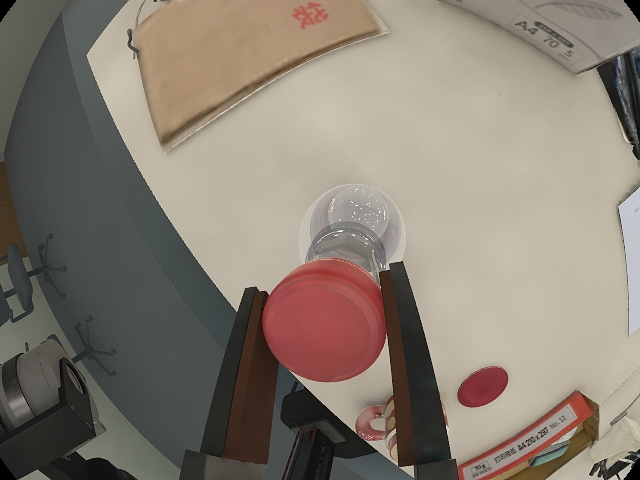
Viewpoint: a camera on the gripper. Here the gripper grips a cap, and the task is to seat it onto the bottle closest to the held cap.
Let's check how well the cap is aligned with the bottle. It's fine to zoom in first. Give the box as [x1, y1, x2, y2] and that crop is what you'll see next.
[240, 220, 400, 380]
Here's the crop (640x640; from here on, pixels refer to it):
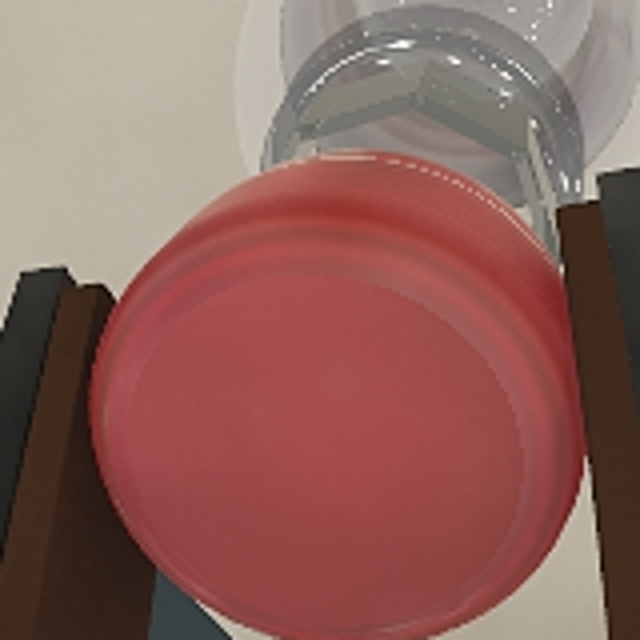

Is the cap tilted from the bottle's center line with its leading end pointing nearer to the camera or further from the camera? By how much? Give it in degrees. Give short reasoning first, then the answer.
If it were straight, the cap would be seen about 28° from end-on
It's seen about 23° from end-on
Its rear end leans 28 - 23 = 5° nearer to the camera, so its leading end points further from the camera
Final answer: 5 degrees further

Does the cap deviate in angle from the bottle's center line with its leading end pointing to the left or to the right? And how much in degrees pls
2 degrees right

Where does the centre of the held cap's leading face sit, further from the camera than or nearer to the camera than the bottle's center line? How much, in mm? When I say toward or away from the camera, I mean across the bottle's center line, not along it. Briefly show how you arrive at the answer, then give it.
Leading end at x=366, y=355, bottle at x=403, y=248
Gap along the axis ≈ 12.5 mm
Pushed straight on, it lands at x=386, y=290
Its miss has a component of 44.7 px further from the camera
Scale that way ≈ 10.79 px/mm
Offset = 44.7 / 10.79 = 4.1 mm
Final answer: 4.1 mm further

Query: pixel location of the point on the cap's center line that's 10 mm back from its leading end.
x=342, y=409

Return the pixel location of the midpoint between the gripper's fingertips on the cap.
x=345, y=308

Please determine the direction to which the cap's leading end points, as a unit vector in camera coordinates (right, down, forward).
[0.19, -0.12, 0.97]

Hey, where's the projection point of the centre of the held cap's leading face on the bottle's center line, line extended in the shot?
x=385, y=309

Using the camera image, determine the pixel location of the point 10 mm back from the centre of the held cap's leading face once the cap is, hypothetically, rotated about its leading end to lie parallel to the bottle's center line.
x=345, y=421
